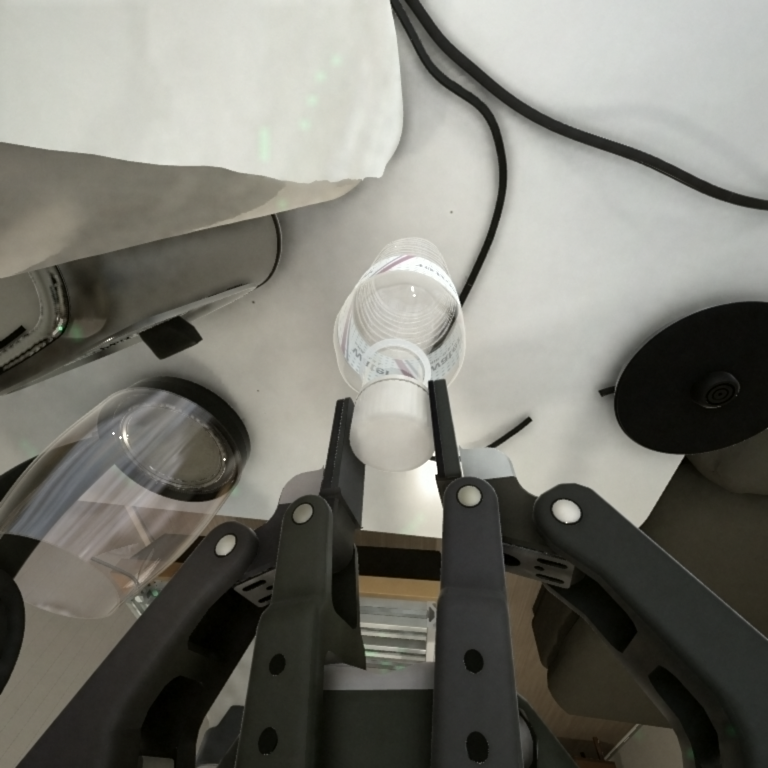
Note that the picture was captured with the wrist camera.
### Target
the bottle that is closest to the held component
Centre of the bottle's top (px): [391, 395]
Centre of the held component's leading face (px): [394, 407]
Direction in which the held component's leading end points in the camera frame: [0.06, -0.58, 0.81]
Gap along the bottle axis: 4.6 mm
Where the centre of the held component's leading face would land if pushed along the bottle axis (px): [395, 400]
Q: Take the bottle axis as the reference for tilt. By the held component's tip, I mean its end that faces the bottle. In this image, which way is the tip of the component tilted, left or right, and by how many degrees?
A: Left, 3 degrees
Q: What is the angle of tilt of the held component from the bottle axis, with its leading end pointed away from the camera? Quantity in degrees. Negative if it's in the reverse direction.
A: -5
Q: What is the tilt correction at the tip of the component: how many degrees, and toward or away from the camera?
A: 5° away from the camera
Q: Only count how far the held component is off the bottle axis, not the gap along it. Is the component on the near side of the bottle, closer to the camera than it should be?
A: No
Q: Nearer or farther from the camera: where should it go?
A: nearer
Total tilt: 6°
